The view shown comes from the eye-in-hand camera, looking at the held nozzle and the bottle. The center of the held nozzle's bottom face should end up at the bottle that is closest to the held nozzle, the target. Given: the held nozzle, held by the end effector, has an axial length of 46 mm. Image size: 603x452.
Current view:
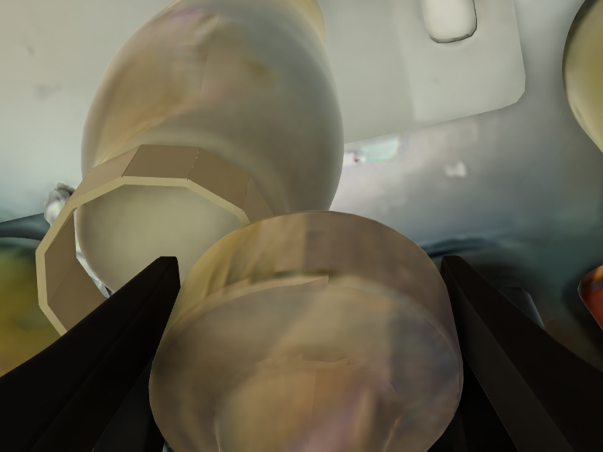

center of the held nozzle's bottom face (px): [313, 317]
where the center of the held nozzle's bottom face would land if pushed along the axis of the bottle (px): [312, 300]
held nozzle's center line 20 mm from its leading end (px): [313, 421]
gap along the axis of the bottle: 4.7 mm
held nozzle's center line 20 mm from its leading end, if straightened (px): [314, 411]
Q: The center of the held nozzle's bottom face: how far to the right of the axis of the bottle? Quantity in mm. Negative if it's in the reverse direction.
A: +26.3
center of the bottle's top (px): [155, 282]
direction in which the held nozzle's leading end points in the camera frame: [-0.05, -0.36, 0.93]
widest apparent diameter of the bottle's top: 239 px
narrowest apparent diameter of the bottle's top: 201 px
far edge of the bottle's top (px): [142, 379]
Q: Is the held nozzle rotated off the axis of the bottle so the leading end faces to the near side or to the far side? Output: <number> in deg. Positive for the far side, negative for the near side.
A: -5
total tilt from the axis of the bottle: 5°
